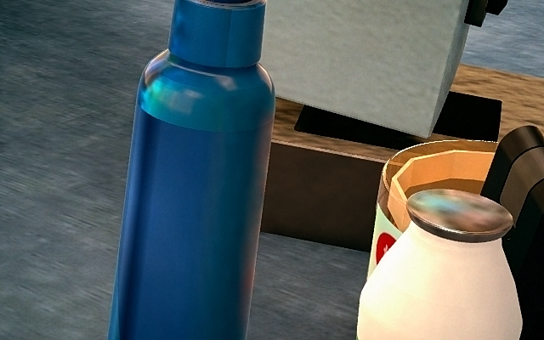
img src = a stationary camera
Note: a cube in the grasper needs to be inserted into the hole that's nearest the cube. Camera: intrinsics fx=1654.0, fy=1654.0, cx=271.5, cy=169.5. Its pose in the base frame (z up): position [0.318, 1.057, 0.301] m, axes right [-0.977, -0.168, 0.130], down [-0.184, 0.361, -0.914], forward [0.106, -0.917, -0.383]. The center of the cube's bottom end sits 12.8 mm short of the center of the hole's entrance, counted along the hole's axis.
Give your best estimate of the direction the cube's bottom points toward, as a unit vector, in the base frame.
[0.06, -0.20, -0.98]
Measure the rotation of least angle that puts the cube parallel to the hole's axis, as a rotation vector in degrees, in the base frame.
[11, 3, 0]
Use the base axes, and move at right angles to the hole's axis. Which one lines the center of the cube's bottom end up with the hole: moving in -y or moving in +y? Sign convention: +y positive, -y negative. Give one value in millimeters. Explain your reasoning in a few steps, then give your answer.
Move right ≈ 19.0 mm, along [-1.00, -0.05, 0.00]
Move away from the camera ≈ -6.1 mm, along [0.05, -1.00, 0.00]
y: 19.0 × -0.05 + -6.1 × -1.0 = 5.1 mm
Answer: +5.1
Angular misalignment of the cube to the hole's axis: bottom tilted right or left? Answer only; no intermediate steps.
Left
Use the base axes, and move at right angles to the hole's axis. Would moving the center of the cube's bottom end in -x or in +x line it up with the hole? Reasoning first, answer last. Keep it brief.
Move right ≈ 19.0 mm, along [-1.00, -0.05, 0.00]
Move away from the camera ≈ -6.1 mm, along [0.05, -1.00, 0.00]
x: 19.0 × -1.0 + -6.1 × 0.05 = -19.3 mm
Answer: -x
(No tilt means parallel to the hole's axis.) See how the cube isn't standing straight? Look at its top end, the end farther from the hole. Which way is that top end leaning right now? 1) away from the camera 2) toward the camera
2
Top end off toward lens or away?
toward
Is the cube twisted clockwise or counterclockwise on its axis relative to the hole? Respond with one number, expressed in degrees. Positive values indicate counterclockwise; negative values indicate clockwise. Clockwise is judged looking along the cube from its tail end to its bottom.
-4
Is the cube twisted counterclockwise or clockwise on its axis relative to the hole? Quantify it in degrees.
4° clockwise
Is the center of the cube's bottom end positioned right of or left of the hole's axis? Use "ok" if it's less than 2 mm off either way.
Left
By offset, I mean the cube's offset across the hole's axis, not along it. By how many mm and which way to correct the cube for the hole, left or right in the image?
19.0 mm right
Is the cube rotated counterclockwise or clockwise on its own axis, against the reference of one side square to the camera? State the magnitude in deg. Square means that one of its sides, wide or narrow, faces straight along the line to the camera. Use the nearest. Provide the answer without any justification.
7° clockwise
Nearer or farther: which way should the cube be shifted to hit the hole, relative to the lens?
Nearer
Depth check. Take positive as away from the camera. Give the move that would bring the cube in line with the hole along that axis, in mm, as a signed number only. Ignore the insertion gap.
-6.1
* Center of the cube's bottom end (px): (361,71)
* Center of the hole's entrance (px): (402,114)
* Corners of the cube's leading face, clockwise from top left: (298,9), (463,53), (430,141), (251,91)
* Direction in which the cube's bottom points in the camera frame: [-0.15, 0.81, 0.56]
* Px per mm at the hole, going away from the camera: 0.9
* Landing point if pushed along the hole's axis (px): (356,101)
